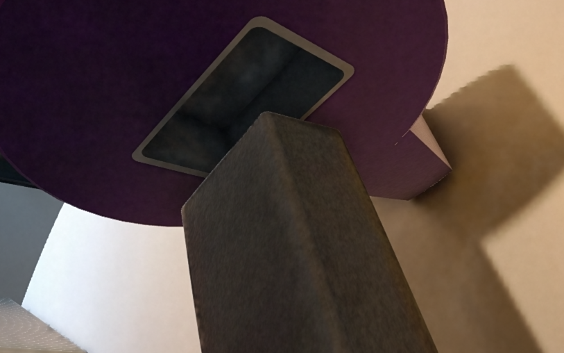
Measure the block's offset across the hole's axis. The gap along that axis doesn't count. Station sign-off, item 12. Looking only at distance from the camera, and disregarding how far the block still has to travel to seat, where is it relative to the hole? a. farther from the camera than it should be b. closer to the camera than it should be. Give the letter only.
a
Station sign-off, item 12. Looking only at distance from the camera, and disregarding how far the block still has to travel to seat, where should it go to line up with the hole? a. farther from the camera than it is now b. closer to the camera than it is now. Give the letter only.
b
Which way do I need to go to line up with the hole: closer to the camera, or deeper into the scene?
Closer to the camera.
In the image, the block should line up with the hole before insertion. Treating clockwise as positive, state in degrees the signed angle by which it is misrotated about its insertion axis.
-6°
